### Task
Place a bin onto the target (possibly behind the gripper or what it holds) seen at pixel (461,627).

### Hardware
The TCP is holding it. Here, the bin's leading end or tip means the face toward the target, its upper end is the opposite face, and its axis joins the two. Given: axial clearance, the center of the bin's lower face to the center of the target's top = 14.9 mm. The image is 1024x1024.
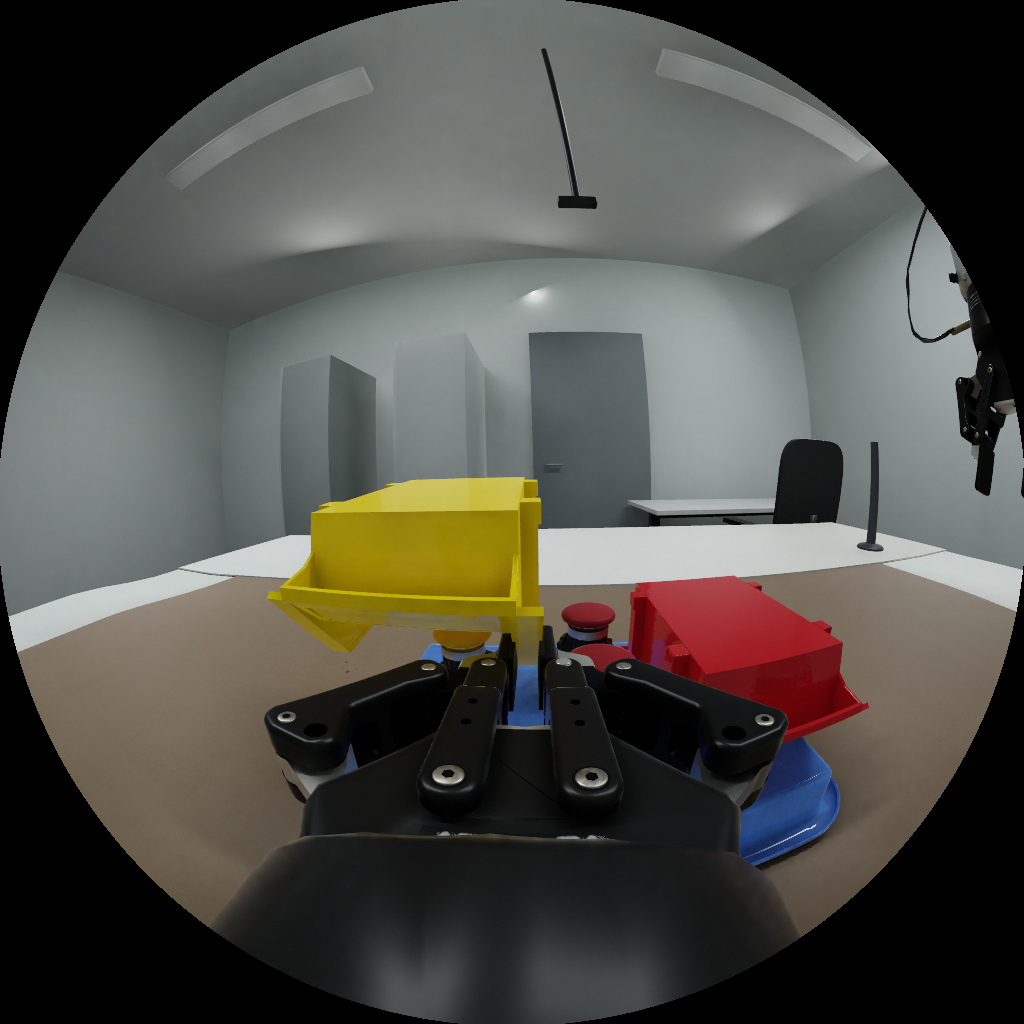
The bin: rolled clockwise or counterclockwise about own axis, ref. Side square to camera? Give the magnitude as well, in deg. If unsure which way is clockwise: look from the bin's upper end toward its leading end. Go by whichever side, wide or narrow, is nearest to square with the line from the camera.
Clockwise, 14°

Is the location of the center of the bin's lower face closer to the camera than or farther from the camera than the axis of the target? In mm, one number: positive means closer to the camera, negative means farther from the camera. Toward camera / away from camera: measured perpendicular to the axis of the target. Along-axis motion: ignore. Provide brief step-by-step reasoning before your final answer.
Leading end at [455, 602], target at [461, 627]
Gap along the axis ≈ 14.9 mm
Pushed straight on, it lands at [457, 623]
Its miss has a component of 4.2 px farther from the camera
Scale that way ≈ 0.6 px/mm
Offset = 4.2 / 0.6 = 7.0 mm
Final answer: -7.0

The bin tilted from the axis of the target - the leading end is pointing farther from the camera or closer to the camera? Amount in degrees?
Farther, 4°
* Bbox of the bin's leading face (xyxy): [332, 566, 540, 666]
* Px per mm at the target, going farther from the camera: 0.6
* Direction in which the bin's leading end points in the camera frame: [0.02, 0.98, 0.19]
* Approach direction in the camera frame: [0.03, 0.99, 0.11]
